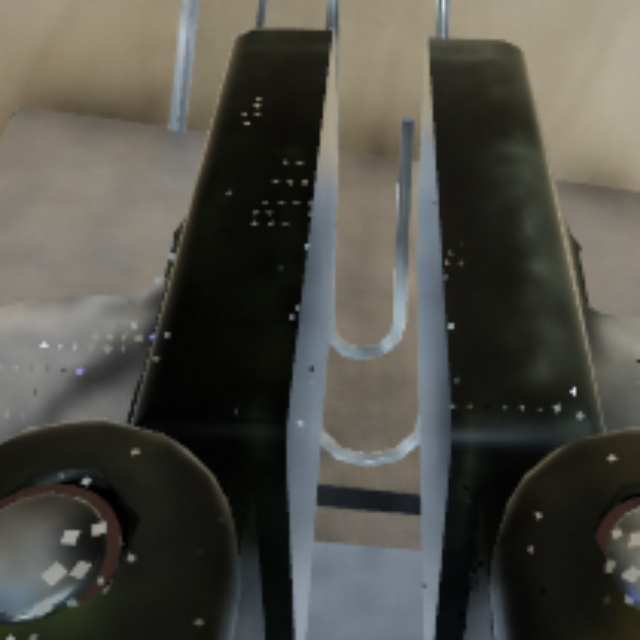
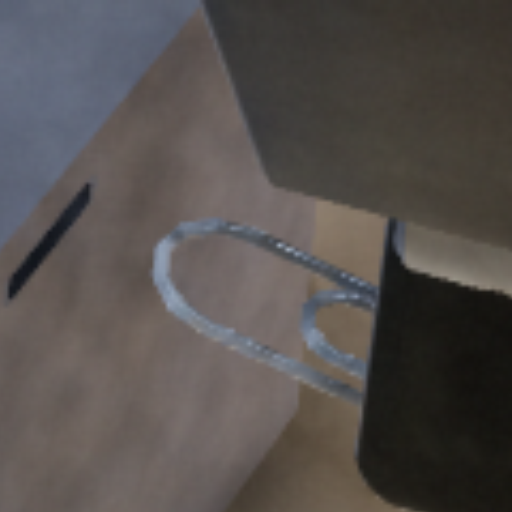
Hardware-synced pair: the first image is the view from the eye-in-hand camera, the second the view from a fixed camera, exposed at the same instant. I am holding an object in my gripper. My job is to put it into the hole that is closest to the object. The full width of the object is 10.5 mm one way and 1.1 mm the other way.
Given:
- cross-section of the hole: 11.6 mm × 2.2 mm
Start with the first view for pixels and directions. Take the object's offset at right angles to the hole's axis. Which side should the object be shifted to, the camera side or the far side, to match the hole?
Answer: The far side, 2.3 mm.
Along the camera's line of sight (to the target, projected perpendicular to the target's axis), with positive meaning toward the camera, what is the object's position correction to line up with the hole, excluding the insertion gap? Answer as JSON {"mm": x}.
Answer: {"mm": -2.3}
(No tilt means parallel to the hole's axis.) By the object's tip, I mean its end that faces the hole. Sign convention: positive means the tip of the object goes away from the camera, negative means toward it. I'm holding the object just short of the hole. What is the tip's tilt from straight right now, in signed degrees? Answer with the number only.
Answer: -12.5
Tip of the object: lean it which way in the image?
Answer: Left
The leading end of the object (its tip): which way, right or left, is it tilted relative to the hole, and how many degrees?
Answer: Right, 11.0°
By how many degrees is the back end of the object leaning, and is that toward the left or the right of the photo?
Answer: 11.0°, toward the left.
